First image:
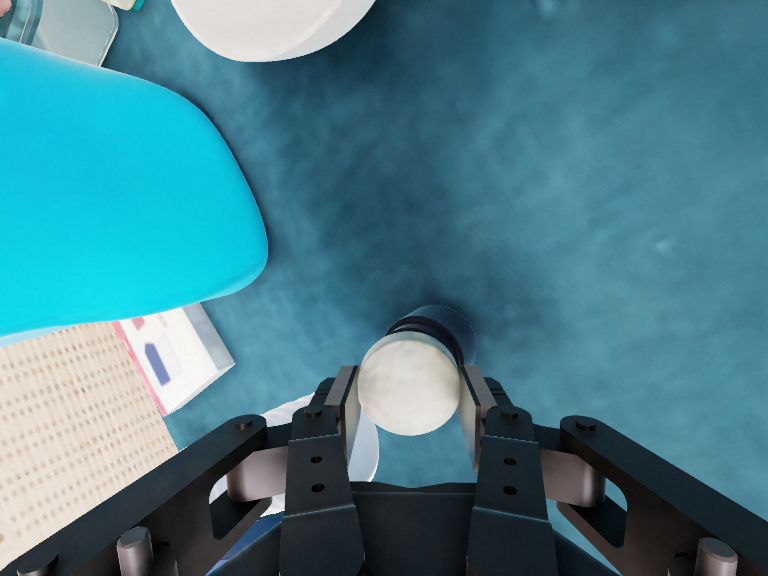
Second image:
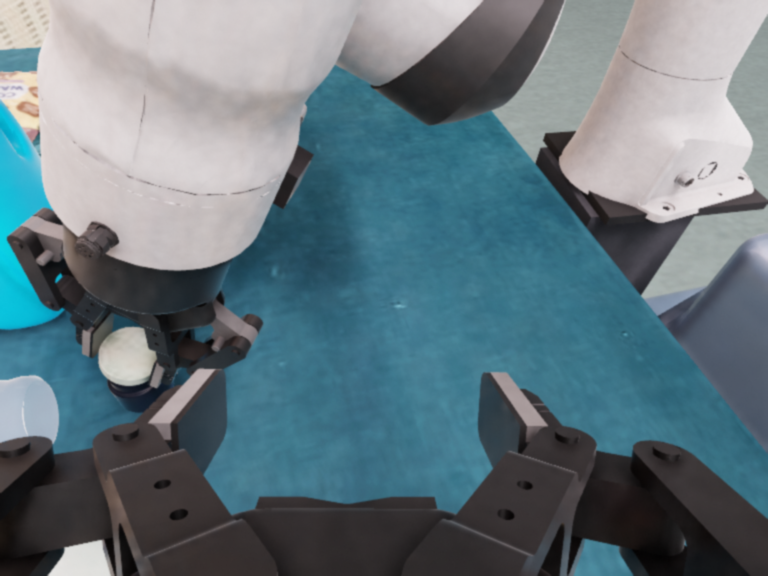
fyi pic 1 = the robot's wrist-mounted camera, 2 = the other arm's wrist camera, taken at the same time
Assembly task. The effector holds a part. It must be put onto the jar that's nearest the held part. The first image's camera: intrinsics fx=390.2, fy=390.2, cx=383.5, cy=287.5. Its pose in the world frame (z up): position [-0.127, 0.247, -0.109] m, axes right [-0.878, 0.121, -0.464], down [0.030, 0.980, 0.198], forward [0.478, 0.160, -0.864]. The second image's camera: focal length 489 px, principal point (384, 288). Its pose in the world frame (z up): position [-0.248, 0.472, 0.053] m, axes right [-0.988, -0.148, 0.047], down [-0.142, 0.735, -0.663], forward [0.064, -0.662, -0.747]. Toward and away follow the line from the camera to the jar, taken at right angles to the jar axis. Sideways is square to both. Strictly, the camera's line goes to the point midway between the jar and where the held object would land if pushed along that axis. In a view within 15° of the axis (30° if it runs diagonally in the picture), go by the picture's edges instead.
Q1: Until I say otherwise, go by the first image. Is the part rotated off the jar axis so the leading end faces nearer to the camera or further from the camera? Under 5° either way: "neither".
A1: Further
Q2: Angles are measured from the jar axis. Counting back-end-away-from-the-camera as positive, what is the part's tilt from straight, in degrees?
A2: -16 degrees
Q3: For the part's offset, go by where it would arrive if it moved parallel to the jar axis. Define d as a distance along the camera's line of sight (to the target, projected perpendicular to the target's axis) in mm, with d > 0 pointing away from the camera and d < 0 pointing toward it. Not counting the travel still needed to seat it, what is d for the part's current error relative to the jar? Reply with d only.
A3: -2.2
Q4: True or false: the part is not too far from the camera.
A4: True
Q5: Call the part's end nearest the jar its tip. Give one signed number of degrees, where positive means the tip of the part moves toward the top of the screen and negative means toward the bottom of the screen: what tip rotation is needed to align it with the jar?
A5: -19
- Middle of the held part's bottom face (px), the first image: (408, 377)
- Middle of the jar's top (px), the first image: (411, 367)
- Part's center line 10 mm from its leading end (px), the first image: (408, 389)
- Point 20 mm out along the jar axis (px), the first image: (390, 386)
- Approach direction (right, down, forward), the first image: [0.46, -0.20, 0.86]
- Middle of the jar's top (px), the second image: (132, 365)
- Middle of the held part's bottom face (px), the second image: (131, 358)
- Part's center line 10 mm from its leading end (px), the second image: (132, 352)
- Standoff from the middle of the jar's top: 9.8 mm
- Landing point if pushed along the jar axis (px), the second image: (136, 366)
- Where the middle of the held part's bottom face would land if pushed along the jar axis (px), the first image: (418, 368)
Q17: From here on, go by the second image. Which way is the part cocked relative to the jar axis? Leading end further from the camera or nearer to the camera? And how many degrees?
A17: Further, 21°
